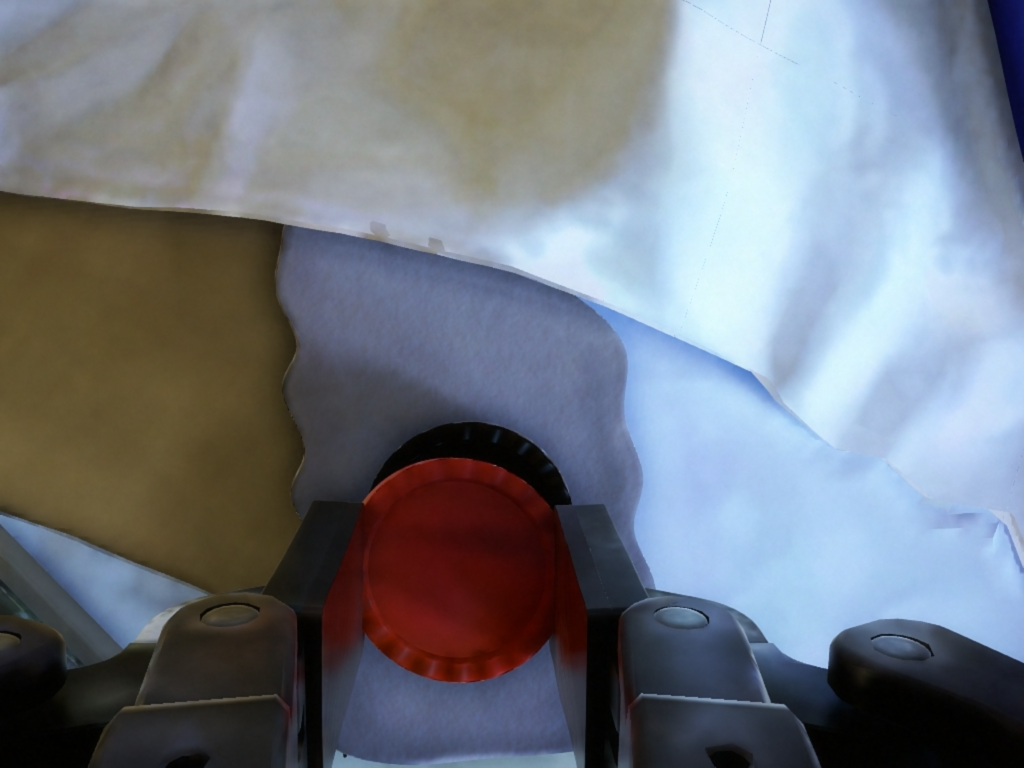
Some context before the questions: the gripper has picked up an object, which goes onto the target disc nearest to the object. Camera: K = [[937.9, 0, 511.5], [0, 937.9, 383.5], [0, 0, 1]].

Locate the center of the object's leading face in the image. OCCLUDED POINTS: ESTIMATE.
(453, 564)
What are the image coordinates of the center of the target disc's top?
(469, 526)
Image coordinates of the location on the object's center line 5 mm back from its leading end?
(453, 570)
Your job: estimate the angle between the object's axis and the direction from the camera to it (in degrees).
9°
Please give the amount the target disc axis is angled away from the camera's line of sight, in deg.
12°
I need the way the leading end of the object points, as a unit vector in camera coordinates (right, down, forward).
[-0.05, 0.04, 1.00]
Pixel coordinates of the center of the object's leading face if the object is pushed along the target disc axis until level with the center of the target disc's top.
(453, 558)
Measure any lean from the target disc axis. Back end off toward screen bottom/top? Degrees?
Toward screen top, 5°
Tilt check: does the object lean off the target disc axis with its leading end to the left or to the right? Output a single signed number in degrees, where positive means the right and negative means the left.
0
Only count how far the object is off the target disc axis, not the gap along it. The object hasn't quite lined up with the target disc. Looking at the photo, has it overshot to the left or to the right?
It has overshot to the left.
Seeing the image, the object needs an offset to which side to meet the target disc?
The right
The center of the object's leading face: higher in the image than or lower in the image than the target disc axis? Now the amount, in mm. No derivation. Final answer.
Lower, 4.8 mm
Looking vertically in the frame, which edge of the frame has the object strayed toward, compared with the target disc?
The bottom edge
